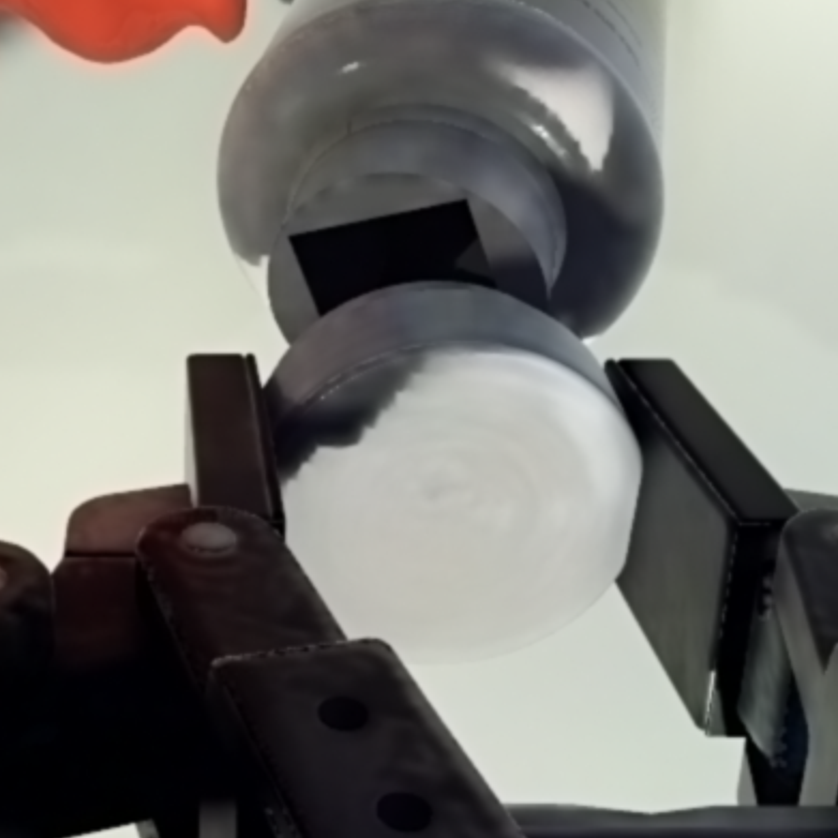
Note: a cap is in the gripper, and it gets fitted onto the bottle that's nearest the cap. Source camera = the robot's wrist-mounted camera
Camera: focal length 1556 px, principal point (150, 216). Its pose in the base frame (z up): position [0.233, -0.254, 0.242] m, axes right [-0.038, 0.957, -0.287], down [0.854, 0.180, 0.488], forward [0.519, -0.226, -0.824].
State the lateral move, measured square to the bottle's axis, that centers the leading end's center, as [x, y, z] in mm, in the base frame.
[-8.1, -5.1, 0.0]
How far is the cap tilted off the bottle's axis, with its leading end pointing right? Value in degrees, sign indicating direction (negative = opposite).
-16
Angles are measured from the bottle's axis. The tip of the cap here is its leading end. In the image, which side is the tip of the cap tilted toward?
Left
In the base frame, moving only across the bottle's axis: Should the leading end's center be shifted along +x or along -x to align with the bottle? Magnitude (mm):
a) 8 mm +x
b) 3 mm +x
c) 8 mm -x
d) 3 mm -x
c
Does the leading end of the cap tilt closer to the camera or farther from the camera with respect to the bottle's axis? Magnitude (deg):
7° farther
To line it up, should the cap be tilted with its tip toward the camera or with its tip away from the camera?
Tilt it 7° with its tip toward the camera.
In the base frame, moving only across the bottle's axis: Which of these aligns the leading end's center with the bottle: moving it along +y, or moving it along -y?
-y
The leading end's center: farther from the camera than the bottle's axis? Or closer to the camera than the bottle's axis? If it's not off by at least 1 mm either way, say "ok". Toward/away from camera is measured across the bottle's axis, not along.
farther
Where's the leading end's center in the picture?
(424, 427)
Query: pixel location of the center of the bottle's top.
(403, 296)
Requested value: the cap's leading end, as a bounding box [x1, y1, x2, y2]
[258, 281, 591, 560]
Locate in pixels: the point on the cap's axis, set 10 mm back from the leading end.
(438, 481)
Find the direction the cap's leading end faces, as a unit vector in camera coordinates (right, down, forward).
[0.01, -0.44, 0.90]
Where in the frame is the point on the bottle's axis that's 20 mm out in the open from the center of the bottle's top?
(374, 399)
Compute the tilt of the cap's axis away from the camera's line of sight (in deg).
35
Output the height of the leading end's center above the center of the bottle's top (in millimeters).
12
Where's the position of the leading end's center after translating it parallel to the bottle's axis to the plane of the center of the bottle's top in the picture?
(439, 362)
